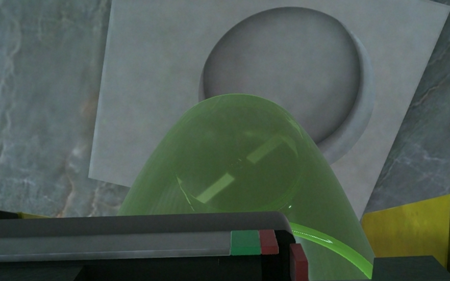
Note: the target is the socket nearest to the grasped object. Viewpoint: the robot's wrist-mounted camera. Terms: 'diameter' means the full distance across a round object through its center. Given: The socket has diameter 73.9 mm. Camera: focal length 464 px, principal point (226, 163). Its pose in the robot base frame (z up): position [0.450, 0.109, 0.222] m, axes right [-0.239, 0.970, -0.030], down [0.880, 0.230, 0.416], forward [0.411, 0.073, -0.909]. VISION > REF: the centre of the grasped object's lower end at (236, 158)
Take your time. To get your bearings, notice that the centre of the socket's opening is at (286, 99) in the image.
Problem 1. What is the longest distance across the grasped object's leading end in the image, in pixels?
144 px
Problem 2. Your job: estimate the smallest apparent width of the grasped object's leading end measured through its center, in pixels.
122 px
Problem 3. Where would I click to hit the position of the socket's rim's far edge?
(292, 177)
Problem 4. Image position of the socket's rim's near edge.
(278, 7)
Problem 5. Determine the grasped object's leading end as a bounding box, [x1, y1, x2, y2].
[165, 92, 309, 214]
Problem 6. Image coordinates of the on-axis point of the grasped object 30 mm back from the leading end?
(236, 201)
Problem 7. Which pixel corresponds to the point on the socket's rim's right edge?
(375, 88)
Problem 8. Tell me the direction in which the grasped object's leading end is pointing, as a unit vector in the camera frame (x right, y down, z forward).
[0.02, -0.54, 0.84]
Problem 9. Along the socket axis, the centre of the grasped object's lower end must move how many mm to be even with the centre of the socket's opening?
8.4 mm
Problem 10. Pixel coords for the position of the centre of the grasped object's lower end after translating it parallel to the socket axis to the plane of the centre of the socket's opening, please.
(237, 151)
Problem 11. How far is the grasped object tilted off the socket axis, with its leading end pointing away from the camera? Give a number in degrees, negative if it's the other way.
-8
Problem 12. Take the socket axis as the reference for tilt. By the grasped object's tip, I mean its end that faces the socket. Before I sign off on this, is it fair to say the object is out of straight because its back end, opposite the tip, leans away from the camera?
Yes
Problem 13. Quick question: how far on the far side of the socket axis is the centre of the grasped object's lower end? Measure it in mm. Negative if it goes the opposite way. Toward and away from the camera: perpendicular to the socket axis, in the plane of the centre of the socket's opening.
+21.1
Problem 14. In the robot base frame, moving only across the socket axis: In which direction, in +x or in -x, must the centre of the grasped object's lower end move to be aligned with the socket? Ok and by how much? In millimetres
-x, 28.1 mm
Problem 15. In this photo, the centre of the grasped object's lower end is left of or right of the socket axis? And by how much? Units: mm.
left, 23.4 mm
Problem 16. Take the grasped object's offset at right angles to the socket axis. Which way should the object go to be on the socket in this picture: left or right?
right
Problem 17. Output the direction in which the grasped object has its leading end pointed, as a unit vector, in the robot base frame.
[-0.14, -0.04, -0.99]
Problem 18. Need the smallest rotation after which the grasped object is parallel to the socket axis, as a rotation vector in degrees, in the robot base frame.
[2, -8, 0]
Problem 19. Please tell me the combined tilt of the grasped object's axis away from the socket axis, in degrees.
8°
